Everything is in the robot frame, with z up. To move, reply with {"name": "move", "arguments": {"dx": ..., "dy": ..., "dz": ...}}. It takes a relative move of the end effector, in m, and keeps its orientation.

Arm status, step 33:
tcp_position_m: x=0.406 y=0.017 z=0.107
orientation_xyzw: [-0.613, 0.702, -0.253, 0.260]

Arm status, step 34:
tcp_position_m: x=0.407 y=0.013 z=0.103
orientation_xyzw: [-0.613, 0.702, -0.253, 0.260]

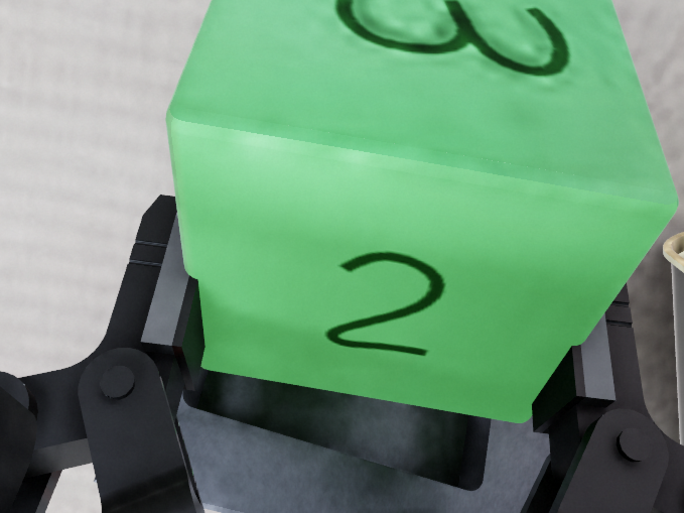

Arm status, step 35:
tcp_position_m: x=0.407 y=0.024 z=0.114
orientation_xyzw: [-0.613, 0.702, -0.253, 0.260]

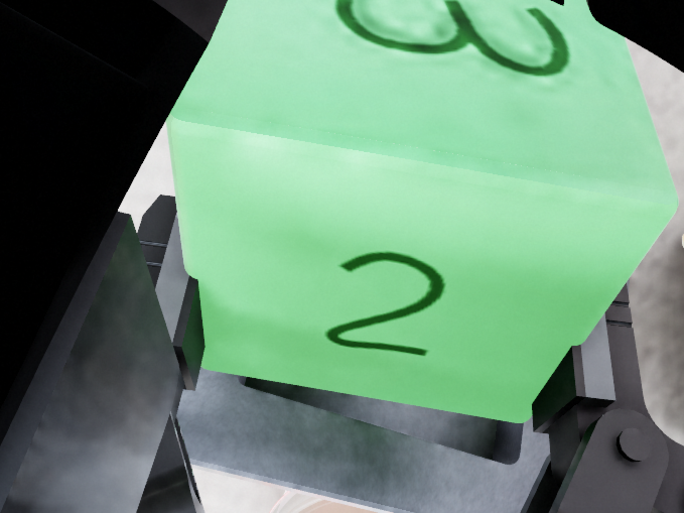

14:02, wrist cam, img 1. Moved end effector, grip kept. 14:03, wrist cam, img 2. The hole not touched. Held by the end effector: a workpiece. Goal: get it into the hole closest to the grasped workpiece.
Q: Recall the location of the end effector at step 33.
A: x=0.406 y=0.017 z=0.107
